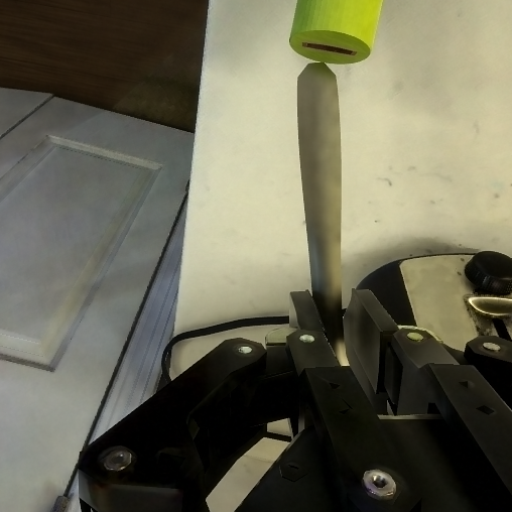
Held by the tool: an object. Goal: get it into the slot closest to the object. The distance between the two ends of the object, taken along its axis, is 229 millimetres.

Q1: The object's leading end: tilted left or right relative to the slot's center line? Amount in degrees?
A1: 14° left
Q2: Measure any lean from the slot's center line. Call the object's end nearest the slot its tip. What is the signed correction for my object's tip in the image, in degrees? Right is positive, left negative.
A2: 14°
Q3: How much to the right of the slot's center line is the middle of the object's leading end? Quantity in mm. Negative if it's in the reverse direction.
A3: -4.1
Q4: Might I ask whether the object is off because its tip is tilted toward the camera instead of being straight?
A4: No
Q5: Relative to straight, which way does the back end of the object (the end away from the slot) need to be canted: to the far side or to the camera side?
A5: Far side
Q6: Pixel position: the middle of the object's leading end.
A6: [316, 63]
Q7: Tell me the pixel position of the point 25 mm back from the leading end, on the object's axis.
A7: [318, 121]
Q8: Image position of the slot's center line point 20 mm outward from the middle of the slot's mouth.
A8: [319, 96]
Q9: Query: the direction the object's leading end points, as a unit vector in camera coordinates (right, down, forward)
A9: [-0.03, -1.00, 0.10]
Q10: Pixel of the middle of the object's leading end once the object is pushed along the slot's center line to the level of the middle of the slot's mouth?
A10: [319, 47]
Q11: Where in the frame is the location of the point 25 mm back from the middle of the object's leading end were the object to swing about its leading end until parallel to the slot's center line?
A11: [303, 123]
